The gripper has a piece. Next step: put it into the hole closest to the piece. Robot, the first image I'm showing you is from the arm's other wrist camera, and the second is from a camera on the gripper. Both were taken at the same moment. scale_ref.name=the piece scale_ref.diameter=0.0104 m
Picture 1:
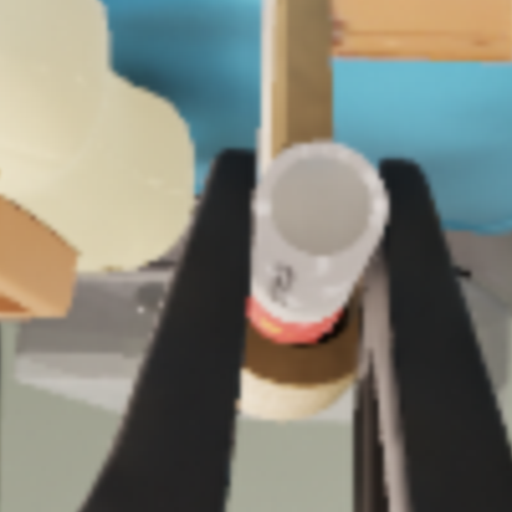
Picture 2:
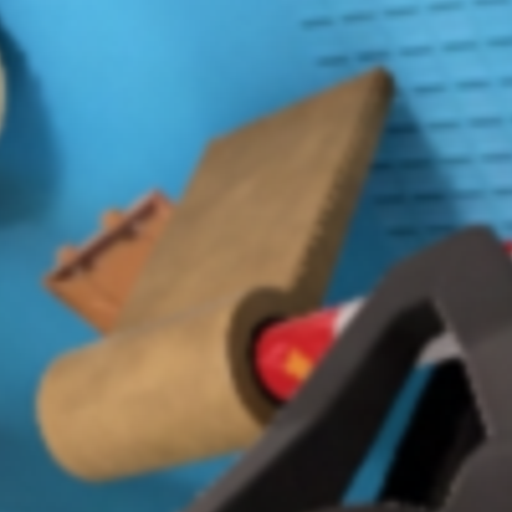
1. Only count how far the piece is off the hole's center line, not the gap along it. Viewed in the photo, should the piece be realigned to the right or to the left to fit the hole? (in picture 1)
Right

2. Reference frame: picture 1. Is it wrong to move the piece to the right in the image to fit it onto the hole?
No

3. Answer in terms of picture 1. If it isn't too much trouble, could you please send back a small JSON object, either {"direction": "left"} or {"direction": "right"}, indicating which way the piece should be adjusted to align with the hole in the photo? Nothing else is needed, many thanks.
{"direction": "right"}

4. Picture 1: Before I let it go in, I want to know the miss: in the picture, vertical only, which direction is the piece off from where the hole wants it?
Down
